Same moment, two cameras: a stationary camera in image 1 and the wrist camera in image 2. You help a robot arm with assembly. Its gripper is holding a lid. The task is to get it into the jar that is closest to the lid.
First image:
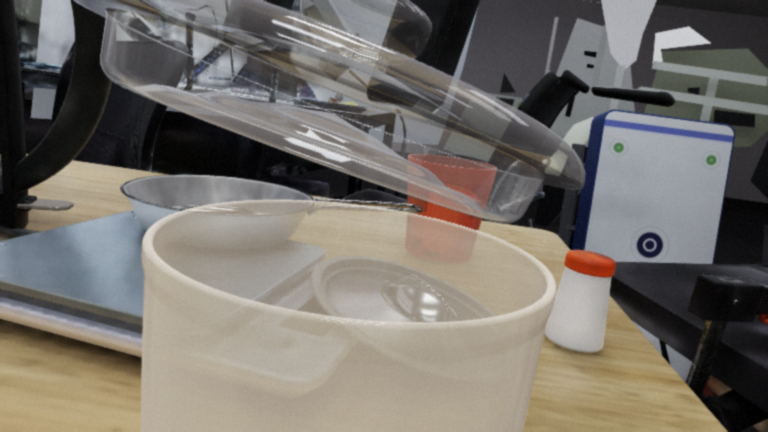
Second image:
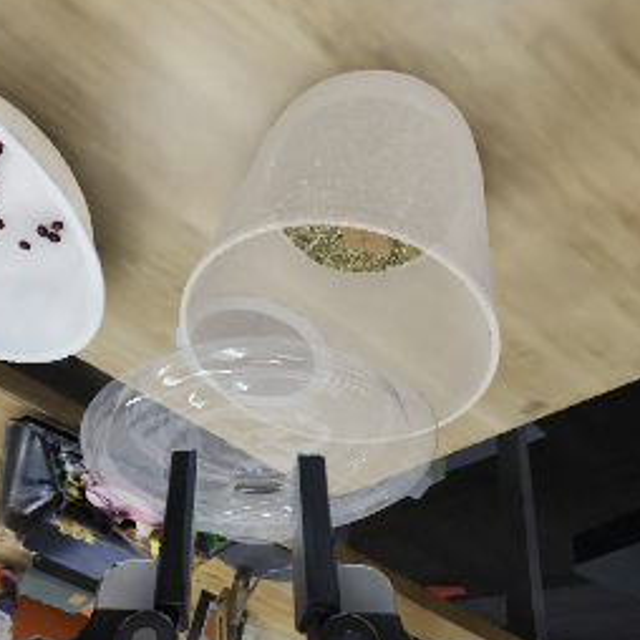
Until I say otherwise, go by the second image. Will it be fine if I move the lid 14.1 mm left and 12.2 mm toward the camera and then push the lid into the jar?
No. That move goes the wrong way. Swing the lid's rear end 14 deg left, pivoting on its leading end. Move the lid 14.1 mm right and 12.2 mm toward the camera. Then guide it straight in.
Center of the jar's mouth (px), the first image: (355, 243)
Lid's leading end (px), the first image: (319, 154)
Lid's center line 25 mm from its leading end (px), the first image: (364, 26)
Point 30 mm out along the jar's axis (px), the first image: (372, 109)
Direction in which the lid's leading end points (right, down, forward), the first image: [-0.34, 0.93, 0.10]
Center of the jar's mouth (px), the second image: (327, 354)
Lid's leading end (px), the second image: (258, 424)
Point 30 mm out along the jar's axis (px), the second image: (309, 442)
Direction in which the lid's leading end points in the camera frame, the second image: [0.00, -0.77, 0.64]
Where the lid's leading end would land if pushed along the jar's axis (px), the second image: (274, 368)
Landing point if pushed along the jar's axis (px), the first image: (308, 260)
